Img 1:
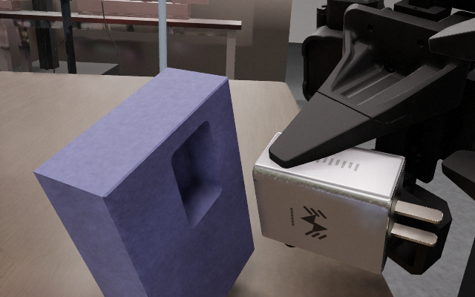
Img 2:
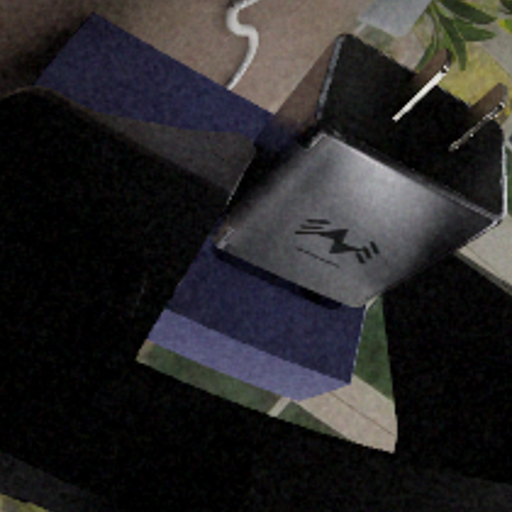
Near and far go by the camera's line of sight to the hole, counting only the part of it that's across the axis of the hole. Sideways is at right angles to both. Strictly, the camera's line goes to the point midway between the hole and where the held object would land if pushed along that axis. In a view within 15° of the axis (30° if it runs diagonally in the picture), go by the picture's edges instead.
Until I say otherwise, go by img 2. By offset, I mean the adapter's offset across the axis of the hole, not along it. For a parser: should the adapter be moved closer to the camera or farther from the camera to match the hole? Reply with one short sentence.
It should be moved farther from the camera.
